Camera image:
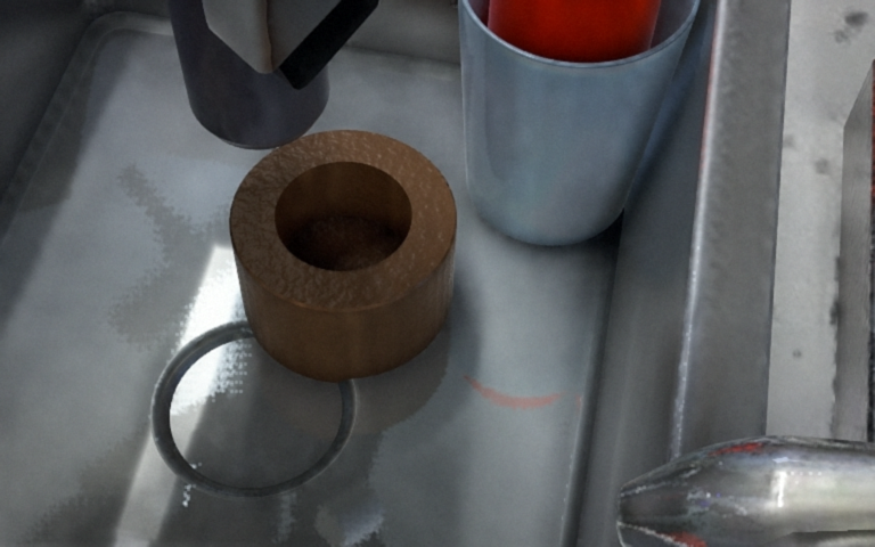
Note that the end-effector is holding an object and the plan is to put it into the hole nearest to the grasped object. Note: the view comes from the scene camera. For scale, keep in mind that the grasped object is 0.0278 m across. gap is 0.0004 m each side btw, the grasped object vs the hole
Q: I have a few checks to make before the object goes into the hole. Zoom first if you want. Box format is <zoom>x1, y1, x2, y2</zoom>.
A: <zoom>0, 0, 530, 530</zoom>
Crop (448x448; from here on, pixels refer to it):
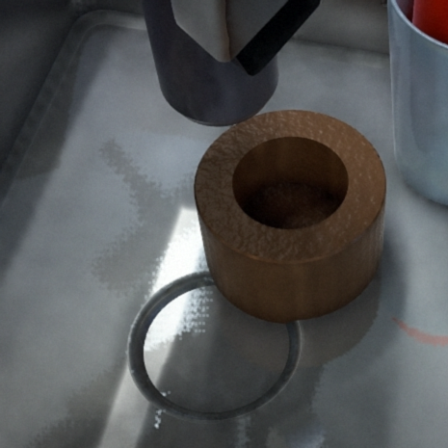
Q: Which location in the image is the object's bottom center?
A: [221, 87]
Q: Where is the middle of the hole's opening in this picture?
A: [290, 181]
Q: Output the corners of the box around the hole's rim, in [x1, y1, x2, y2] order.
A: [232, 136, 348, 228]
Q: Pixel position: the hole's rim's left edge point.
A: [232, 186]
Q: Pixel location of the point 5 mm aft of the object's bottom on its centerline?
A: [219, 73]
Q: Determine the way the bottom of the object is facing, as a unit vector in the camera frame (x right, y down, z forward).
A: [-0.02, 0.54, 0.84]
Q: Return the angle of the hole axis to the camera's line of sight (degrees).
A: 37
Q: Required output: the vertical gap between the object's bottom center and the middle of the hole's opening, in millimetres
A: 20.2
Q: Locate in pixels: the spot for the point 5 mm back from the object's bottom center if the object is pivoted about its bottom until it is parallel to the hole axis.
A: [219, 72]
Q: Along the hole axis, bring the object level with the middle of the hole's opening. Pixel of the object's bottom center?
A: [228, 141]
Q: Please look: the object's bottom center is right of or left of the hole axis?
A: Left
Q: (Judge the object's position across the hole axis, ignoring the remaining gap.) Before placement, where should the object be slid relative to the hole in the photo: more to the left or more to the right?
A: It should be slid more to the right.
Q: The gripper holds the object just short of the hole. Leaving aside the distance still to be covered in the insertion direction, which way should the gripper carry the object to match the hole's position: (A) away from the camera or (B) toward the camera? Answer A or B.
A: B
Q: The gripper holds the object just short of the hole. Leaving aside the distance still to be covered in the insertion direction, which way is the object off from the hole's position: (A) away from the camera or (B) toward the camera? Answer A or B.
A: A
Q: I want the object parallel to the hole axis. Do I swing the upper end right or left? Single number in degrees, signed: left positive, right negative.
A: -1
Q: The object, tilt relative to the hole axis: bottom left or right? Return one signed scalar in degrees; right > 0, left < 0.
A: 1
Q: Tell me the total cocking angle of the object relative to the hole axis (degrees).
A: 2
